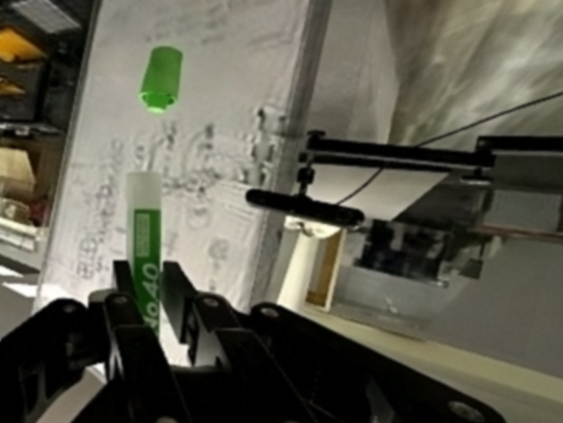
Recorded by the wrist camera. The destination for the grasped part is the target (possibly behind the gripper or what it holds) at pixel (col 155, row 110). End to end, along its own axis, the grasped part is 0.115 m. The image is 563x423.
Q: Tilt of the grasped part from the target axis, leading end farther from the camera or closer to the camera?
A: farther
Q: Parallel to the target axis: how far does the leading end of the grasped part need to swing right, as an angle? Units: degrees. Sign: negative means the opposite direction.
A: 10.5
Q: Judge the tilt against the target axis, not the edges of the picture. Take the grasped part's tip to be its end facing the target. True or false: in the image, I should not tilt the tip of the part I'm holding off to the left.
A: True
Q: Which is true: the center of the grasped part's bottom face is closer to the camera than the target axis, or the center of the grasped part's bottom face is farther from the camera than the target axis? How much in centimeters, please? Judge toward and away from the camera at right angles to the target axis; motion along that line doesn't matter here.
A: Hard to tell from this view: probably between 0.00 cm and 1.20 cm farther. I'd look again from closer, or from another side.
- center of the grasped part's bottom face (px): [144, 174]
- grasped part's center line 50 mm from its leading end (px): [143, 273]
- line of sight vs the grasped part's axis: 80.1 degrees
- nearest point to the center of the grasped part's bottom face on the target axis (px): [142, 173]
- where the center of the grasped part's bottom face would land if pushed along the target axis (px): [156, 111]
